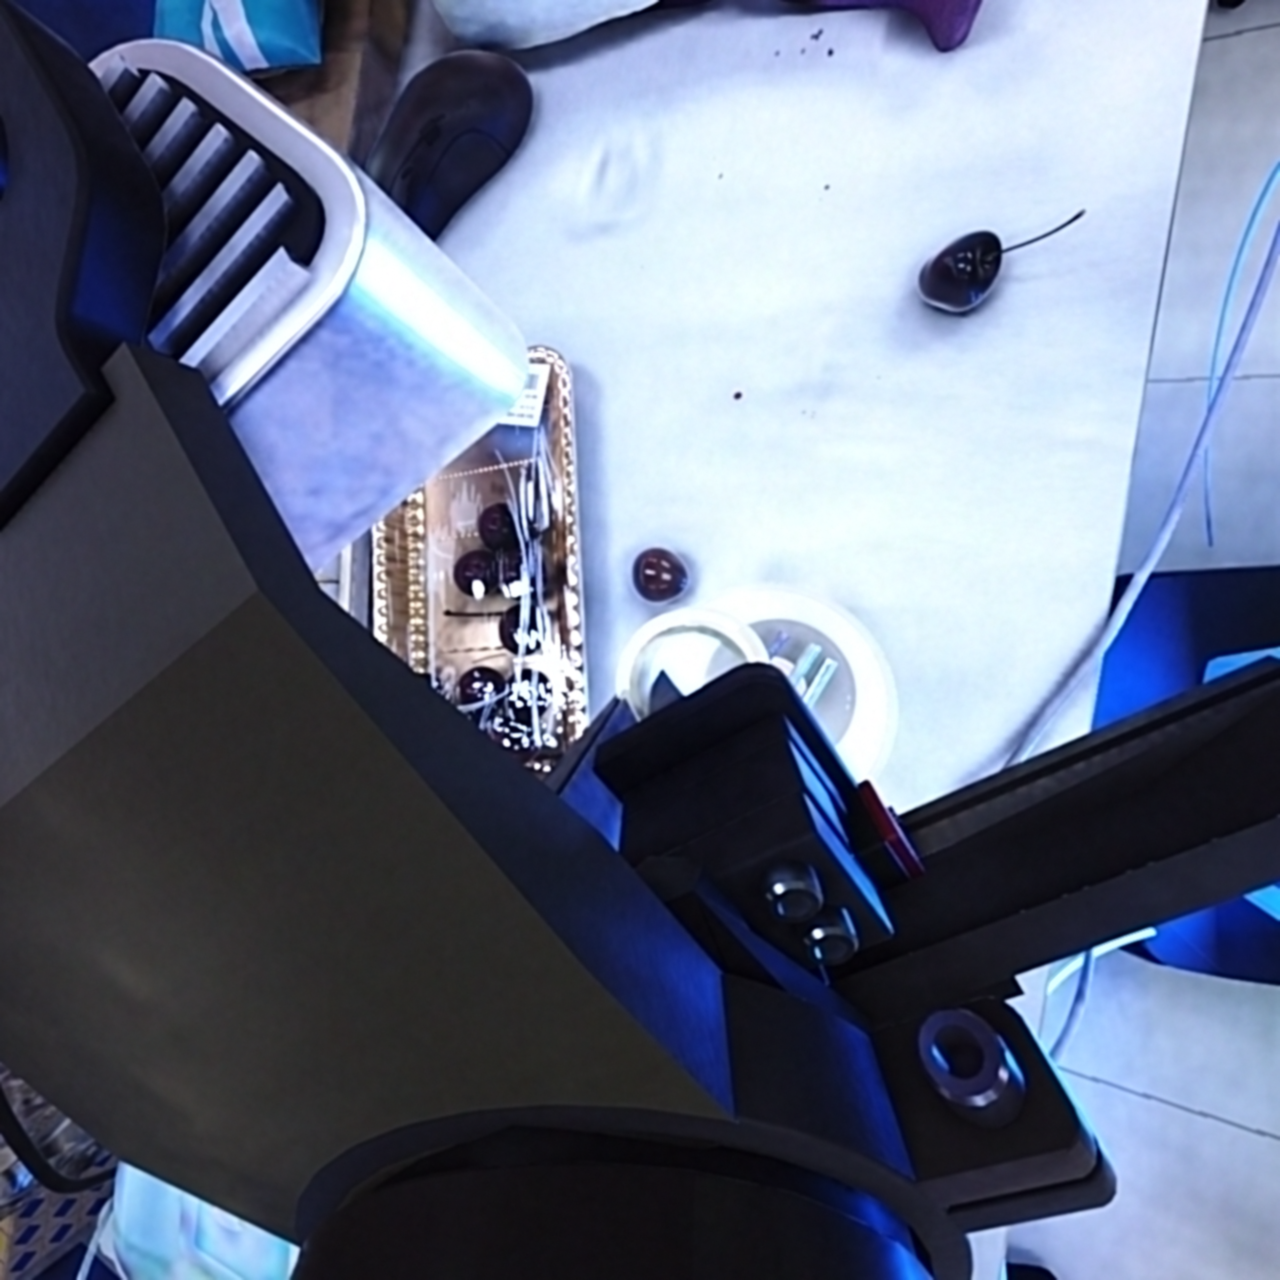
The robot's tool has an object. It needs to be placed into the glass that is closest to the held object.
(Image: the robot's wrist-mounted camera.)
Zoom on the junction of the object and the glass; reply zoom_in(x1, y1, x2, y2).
zoom_in(430, 440, 930, 940)
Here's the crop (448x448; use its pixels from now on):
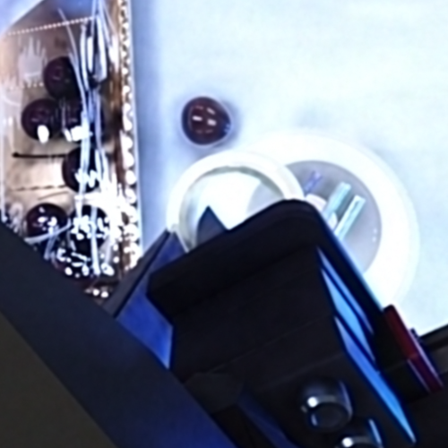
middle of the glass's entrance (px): (292, 237)
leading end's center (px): (241, 211)
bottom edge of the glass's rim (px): (294, 344)
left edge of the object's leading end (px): (180, 212)
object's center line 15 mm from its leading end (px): (234, 220)
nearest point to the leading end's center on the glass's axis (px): (287, 240)

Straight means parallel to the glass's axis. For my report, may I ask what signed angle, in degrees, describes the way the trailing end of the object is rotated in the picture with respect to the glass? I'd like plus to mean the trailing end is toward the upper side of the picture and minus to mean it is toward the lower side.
-10°

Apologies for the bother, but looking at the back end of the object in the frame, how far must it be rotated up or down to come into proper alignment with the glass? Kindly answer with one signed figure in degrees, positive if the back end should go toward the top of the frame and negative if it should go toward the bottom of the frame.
+10°

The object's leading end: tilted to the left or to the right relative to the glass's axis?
left

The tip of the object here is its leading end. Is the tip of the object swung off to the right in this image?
No.

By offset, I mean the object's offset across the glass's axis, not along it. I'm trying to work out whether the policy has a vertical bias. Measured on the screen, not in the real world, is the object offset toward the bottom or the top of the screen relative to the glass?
Top

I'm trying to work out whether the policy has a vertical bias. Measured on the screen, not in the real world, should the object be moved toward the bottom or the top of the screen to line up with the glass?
Bottom
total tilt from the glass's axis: 11°
